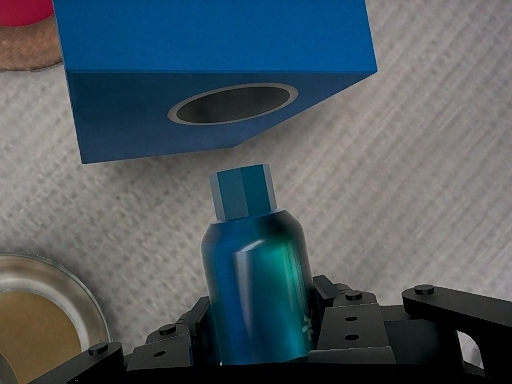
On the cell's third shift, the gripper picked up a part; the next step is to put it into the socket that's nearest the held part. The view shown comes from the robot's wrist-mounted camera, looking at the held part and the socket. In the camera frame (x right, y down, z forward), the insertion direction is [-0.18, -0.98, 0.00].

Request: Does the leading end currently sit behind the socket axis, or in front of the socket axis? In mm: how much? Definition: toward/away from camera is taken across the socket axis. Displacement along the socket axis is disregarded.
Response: 0.2 mm in front
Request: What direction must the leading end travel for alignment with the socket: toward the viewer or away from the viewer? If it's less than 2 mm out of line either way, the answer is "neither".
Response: neither
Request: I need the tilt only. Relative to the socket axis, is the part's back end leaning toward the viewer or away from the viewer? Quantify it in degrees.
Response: 1° away
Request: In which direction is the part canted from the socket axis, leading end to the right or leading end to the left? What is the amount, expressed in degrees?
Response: 0°
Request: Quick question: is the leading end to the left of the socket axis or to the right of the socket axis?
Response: left
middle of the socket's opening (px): [233, 107]
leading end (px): [239, 169]
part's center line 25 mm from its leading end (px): [251, 234]
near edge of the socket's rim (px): [231, 89]
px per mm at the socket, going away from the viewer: 0.7
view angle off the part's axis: 86°
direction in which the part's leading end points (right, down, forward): [-0.18, -0.98, -0.01]
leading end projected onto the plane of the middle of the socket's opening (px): [227, 108]
